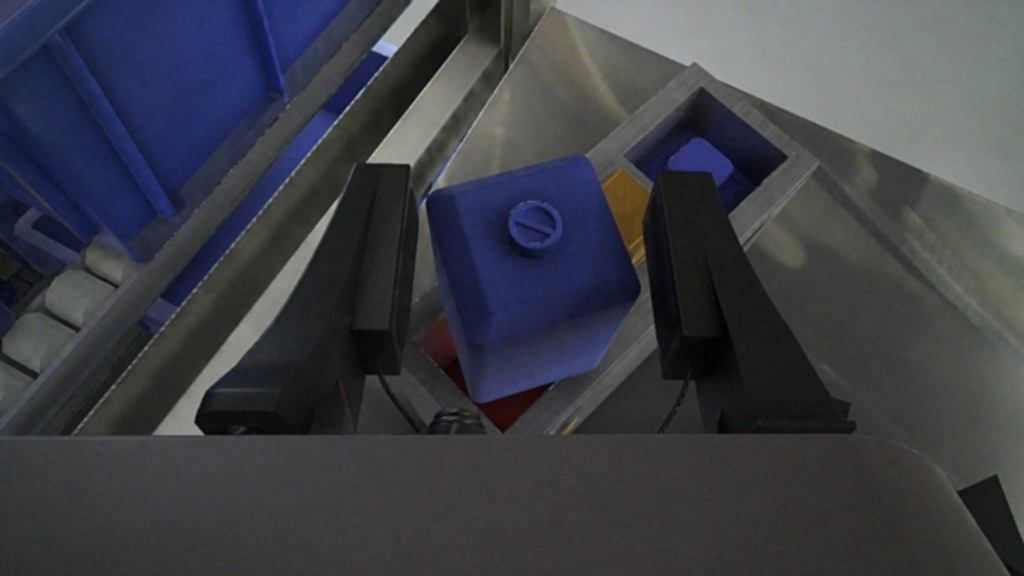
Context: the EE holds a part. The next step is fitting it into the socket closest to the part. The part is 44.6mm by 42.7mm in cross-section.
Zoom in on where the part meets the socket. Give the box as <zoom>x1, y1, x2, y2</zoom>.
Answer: <zoom>290, 140, 690, 540</zoom>
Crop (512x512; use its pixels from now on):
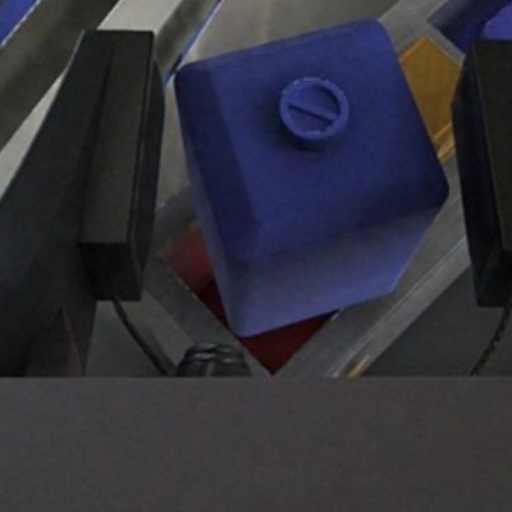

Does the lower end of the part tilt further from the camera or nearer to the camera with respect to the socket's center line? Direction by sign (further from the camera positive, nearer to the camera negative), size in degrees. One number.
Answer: 0

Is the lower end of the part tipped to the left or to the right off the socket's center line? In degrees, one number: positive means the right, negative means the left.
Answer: -1

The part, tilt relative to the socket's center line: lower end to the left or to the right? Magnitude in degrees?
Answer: left, 1 degree

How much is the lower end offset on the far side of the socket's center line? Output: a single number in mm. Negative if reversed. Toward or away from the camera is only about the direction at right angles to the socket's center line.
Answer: 1.9

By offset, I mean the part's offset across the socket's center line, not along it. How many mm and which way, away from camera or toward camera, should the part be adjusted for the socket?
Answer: 1.9 mm toward the camera.

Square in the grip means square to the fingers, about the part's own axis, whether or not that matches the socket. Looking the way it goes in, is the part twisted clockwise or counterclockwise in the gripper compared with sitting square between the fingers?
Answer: It's twisted counterclockwise in the gripper.

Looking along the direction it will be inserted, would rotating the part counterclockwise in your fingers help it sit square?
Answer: No

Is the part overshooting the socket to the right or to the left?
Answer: right

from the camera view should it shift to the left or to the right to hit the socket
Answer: to the left

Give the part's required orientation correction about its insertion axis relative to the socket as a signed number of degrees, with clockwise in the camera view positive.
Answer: -26°

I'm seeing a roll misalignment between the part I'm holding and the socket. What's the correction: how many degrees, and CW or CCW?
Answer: 26° CCW
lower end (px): (292, 239)
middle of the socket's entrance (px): (276, 255)
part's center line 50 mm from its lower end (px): (303, 167)
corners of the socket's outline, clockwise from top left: (156, 255), (281, 145), (396, 256), (271, 376)
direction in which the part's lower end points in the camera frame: [-0.04, 0.36, 0.93]
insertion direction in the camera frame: [-0.03, 0.35, 0.94]
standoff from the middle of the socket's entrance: 9.9 mm
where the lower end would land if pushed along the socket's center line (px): (291, 250)
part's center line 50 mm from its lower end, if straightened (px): (301, 168)
